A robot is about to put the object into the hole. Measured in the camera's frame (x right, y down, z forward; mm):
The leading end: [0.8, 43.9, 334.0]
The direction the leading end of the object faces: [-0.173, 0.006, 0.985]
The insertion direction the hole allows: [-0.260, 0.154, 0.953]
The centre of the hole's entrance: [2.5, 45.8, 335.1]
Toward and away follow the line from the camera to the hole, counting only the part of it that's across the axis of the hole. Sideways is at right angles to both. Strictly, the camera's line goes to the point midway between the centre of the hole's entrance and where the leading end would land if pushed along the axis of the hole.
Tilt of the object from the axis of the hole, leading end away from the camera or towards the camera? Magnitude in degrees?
6° away
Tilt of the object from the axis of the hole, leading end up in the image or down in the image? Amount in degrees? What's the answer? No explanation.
8° up
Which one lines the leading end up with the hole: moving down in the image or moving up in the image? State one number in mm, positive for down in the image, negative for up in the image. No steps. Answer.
+2.0
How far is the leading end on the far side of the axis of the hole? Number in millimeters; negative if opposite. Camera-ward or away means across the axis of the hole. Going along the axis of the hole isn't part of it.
-1.8
